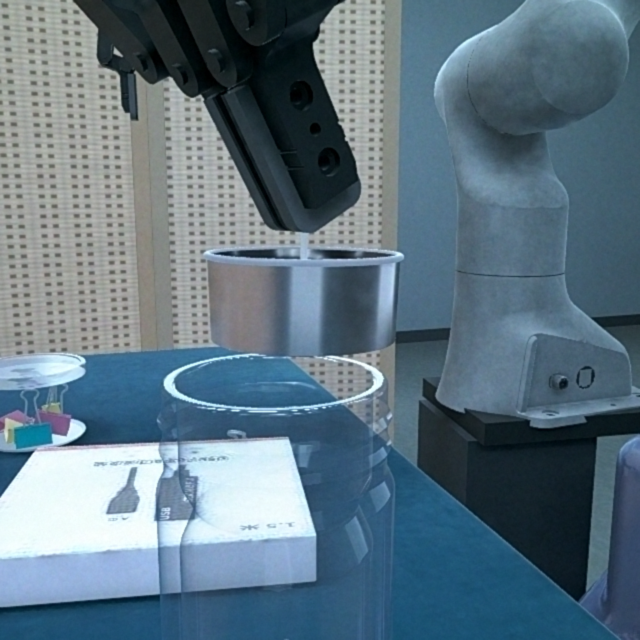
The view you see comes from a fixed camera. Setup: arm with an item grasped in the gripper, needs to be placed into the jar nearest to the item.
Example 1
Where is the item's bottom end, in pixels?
[303, 337]
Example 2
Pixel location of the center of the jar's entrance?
[275, 377]
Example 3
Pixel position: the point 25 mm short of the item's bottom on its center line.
[304, 240]
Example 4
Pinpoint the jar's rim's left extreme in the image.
[174, 378]
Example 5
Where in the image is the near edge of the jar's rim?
[273, 407]
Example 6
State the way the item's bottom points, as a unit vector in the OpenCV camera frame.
[-0.01, 0.99, 0.16]
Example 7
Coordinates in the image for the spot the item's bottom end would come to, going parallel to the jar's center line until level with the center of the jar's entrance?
[303, 384]
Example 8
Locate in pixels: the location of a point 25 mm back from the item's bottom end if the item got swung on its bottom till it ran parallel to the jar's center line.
[302, 240]
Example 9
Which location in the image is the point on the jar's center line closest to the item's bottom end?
[274, 331]
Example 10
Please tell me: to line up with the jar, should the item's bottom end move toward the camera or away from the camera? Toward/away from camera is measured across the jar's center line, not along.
away
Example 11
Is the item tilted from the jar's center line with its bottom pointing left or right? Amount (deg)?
left, 0.7°
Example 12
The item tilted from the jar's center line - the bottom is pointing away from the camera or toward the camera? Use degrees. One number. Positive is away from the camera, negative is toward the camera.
-0.9
